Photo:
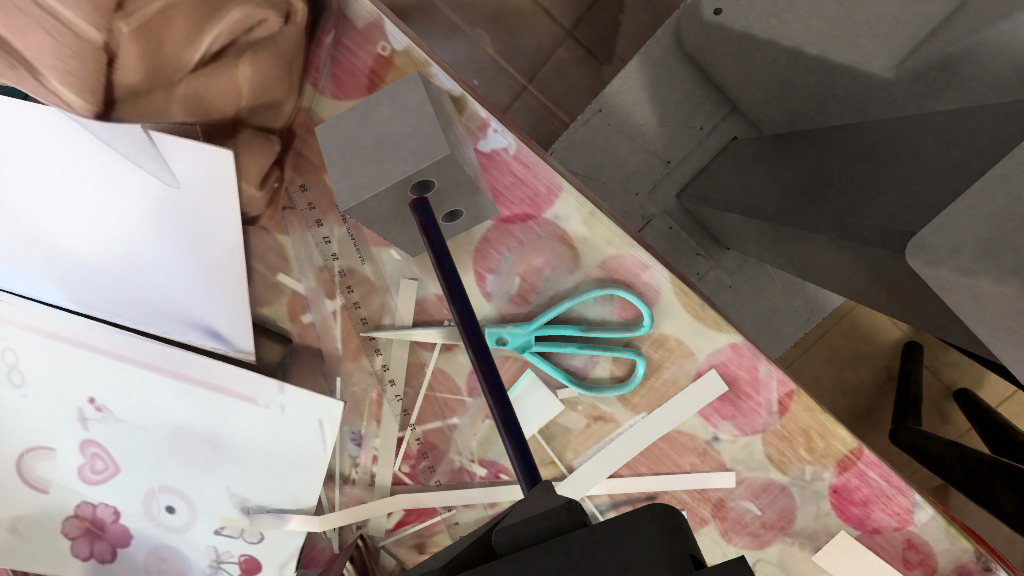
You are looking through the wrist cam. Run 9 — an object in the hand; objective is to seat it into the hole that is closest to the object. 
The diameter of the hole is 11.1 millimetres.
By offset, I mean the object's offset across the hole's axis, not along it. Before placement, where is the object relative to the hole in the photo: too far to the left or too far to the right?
It's too far to the left.
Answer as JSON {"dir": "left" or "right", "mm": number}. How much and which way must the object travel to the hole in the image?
{"dir": "right", "mm": 3.4}
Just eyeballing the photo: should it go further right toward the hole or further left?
It should go further right.
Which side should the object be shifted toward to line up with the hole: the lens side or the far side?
the far side
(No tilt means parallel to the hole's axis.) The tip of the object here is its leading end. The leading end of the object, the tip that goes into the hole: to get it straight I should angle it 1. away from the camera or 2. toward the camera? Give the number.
1
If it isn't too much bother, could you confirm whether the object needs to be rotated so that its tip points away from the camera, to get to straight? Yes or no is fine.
Yes
